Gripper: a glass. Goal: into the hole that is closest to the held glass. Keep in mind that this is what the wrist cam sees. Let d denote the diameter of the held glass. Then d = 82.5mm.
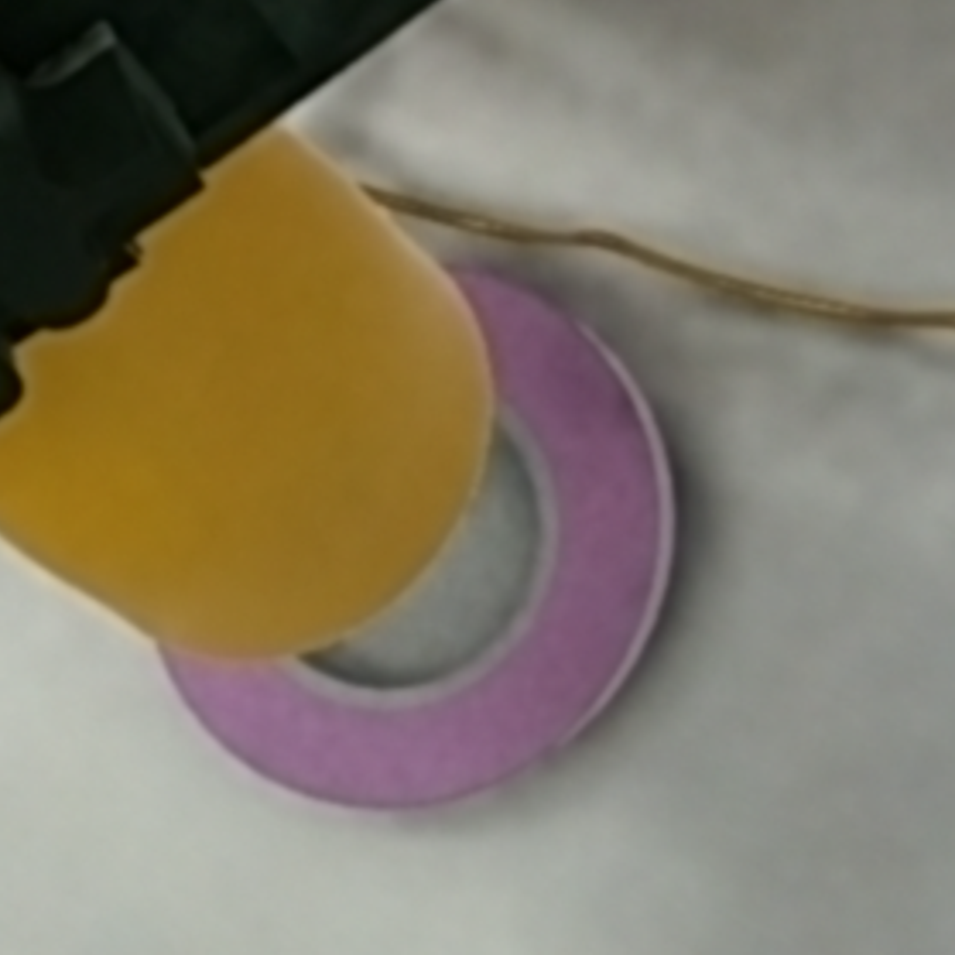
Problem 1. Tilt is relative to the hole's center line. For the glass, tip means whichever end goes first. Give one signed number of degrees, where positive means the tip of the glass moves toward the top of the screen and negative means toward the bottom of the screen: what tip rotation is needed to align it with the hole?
16.1
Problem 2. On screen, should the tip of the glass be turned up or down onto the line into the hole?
up
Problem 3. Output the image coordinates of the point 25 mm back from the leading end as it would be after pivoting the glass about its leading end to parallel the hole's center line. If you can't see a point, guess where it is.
(222, 425)
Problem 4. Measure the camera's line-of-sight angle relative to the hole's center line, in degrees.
14.9
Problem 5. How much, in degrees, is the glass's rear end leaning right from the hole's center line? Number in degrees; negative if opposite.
-3.6
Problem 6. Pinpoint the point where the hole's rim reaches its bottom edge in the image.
(399, 689)
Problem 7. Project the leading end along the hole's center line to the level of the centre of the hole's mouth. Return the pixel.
(469, 466)
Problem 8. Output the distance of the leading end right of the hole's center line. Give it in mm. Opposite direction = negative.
24
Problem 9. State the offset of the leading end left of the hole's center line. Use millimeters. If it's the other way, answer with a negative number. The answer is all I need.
-24
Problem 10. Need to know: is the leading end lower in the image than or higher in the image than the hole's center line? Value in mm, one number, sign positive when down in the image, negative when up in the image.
-15
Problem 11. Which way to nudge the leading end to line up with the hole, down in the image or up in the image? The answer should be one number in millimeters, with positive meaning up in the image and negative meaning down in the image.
-15
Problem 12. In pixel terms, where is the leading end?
(271, 434)
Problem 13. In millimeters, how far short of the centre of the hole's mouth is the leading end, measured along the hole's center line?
Can't tell exactly when looking along the axis: probably 157 to 205 mm. A look from the side would help.
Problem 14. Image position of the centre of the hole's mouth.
(389, 536)
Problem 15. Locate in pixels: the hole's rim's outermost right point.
(539, 512)
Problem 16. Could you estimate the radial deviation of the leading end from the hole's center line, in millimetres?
28
